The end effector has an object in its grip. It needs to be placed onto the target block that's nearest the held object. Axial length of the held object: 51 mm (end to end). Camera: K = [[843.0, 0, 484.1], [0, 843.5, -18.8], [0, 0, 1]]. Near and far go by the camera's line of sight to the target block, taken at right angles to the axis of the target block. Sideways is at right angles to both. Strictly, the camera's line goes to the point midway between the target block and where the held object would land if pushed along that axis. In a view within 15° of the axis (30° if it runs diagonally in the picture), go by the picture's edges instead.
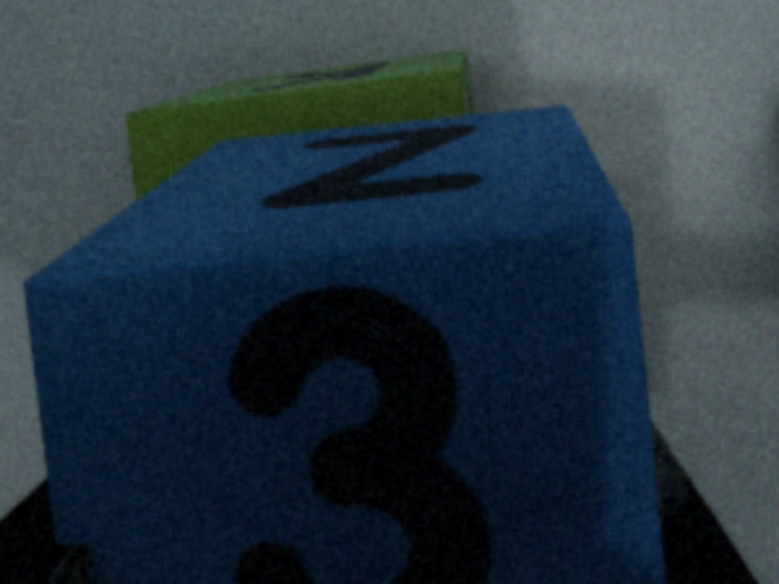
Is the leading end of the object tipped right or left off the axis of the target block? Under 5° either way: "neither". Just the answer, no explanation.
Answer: neither
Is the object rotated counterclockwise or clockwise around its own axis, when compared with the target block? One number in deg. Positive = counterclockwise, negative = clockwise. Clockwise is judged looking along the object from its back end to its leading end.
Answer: -2
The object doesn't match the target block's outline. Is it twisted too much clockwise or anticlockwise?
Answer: clockwise
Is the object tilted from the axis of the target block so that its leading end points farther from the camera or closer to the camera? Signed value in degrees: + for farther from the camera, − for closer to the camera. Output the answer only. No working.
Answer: -3
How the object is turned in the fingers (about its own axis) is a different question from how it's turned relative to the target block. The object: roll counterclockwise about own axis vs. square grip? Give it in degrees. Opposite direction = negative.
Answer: 9
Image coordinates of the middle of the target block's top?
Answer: (312, 256)
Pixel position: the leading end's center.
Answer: (412, 296)
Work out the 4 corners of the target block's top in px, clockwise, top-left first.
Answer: (121, 112), (460, 66), (504, 402), (163, 447)
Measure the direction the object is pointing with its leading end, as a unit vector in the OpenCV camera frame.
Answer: [0.00, -0.04, 1.00]
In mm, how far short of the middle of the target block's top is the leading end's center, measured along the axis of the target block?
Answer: 6.2 mm
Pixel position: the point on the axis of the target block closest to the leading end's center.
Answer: (303, 269)
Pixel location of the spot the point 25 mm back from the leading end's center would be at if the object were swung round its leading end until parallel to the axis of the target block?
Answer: (392, 375)
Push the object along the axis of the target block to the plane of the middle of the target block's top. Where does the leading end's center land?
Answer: (416, 281)
